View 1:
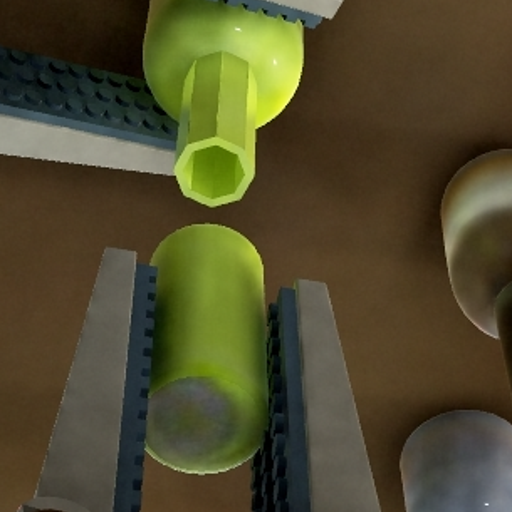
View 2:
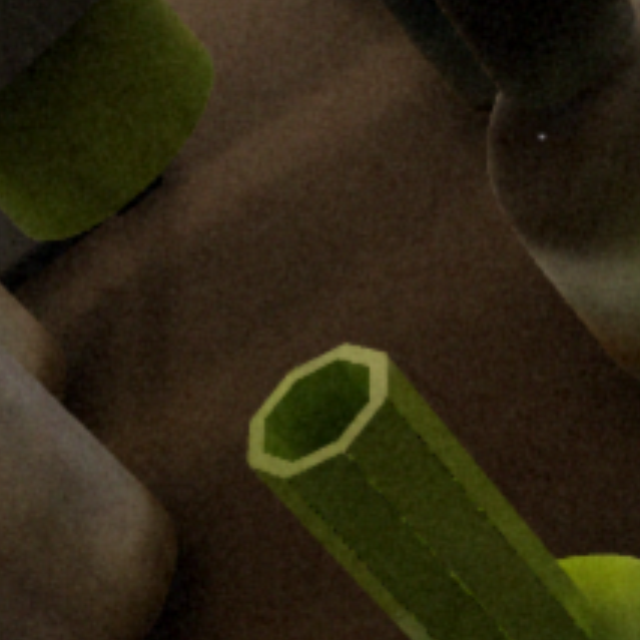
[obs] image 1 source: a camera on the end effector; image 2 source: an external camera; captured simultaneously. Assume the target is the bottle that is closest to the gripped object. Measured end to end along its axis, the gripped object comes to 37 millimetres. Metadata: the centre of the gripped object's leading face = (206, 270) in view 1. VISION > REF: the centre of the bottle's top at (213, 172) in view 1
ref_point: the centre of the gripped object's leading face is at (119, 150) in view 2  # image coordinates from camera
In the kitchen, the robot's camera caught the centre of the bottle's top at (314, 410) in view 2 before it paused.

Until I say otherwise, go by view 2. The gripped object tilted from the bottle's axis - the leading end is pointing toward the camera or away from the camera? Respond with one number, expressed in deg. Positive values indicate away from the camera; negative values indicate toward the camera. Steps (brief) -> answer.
Leading end at (119, 150)
10 mm back along its center line: (23, 43)
If it were straight, that would be at (25, 43)
The difference has a component of 0.9 px away from the camera
At about 5.07 px/mm, that's 0.9 / 5.07 = 0.2 mm
Its rear end leans asin(0.2 / 10) = 1° that way, so its leading end points toward the camera
Answer: -1
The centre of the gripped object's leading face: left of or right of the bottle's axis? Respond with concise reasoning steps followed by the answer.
Leading end at (119, 150), bottle at (314, 410)
Gap along the axis ≈ 26.5 mm
Pushed straight on, it lands at (334, 395)
Its miss has a component of 24.7 px right
Scale that way ≈ 13.74 px/mm
Offset = 24.7 / 13.74 = 1.8 mm
Answer: Right
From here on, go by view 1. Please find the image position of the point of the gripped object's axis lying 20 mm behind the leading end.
(203, 348)
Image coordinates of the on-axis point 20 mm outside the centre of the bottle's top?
(209, 236)
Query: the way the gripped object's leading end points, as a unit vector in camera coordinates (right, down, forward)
[0.01, -0.54, 0.84]
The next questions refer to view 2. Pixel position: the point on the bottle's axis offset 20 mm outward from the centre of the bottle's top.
(156, 233)
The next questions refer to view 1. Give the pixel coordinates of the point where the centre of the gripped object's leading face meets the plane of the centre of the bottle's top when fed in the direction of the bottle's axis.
(212, 182)
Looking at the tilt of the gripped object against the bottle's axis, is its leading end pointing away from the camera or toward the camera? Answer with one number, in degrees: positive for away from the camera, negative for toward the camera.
0
